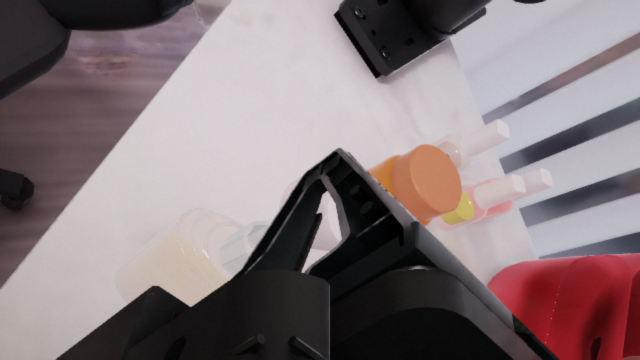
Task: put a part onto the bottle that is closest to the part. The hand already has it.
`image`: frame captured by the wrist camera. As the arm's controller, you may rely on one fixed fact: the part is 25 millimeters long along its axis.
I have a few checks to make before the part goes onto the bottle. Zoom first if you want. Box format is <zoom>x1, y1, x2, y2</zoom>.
<zoom>160, 130, 370, 340</zoom>
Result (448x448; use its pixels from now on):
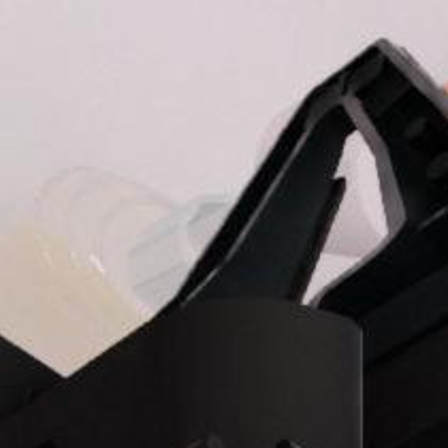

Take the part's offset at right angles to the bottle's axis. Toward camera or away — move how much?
4.7 mm away from the camera.

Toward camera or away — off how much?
4.7 mm toward the camera.

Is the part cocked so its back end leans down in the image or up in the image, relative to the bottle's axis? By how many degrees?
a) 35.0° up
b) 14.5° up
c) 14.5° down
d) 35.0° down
c

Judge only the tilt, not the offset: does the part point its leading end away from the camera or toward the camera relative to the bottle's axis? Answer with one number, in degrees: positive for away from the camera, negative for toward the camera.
10.1

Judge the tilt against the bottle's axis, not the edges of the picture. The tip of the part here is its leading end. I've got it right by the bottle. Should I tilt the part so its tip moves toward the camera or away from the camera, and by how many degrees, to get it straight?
Tip toward the camera, 10.1°
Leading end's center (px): x=321, y=174
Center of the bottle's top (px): x=222, y=240
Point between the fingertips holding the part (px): x=416, y=132
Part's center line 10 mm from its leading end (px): x=362, y=174
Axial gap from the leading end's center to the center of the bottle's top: 36.4 mm
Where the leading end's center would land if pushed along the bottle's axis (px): x=195, y=241
